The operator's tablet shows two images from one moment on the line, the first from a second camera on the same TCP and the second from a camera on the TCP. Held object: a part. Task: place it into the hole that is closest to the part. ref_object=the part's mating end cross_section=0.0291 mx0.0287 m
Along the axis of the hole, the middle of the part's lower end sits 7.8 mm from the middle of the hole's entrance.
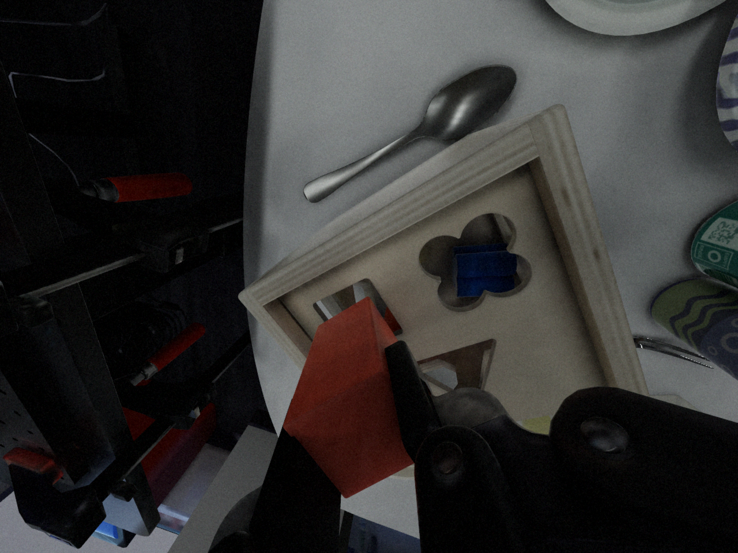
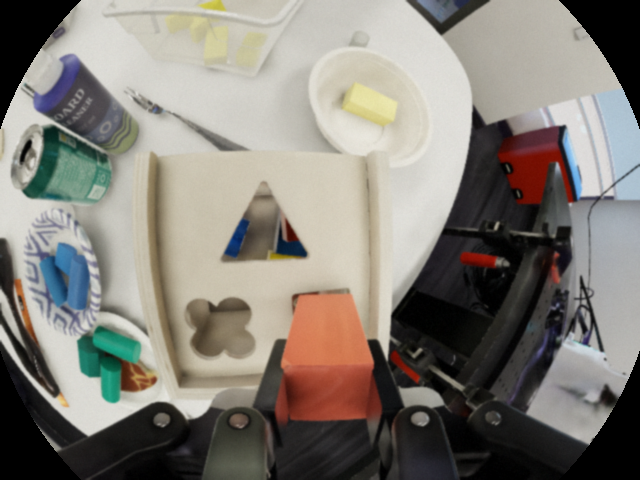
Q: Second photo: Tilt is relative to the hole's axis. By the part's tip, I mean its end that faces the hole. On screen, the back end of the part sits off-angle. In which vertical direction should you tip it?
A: Up

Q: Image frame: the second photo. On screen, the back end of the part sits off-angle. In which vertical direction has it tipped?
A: Down

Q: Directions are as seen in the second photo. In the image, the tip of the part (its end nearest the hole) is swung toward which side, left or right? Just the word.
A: right

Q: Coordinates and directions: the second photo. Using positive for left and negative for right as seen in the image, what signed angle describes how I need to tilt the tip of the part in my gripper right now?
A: 17°

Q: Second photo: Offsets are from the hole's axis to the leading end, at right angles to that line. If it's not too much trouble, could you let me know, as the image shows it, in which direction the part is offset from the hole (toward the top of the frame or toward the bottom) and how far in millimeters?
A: Toward the top of the frame, 4 mm

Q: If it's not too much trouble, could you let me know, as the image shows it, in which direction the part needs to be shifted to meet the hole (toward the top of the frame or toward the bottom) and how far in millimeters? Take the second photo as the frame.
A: Toward the bottom of the frame, 4 mm

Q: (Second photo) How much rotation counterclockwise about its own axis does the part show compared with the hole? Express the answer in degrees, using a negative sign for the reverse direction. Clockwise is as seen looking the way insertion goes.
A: +1

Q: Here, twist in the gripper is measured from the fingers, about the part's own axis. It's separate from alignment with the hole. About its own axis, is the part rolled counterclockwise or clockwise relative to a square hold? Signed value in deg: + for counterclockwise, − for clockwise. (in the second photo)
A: +2

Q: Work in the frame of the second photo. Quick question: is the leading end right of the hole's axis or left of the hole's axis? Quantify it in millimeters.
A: 0 mm

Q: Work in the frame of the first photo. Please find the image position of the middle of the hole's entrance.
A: (357, 318)

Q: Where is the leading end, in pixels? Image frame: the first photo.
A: (358, 334)

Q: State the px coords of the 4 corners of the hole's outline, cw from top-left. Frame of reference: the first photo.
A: (311, 304), (368, 276), (404, 332), (348, 353)

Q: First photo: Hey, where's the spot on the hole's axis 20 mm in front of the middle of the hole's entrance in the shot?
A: (347, 345)

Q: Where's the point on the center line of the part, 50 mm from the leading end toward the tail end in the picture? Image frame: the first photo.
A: (360, 410)

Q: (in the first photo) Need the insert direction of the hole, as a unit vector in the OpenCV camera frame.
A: [0.17, -0.43, 0.89]

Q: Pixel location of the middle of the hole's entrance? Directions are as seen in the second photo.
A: (322, 319)

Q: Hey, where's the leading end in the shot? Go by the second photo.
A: (326, 317)

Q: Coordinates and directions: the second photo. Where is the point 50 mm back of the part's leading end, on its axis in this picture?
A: (328, 378)

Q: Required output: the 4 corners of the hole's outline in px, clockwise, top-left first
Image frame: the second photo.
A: (291, 294), (349, 287), (349, 339), (295, 348)

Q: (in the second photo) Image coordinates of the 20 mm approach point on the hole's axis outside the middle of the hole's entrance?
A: (334, 333)

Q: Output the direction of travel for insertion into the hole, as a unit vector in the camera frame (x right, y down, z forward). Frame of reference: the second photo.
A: [-0.29, -0.06, 0.96]

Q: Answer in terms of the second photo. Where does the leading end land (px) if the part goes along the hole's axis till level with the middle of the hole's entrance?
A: (322, 312)

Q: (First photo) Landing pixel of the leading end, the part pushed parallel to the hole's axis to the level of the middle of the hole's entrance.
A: (362, 324)
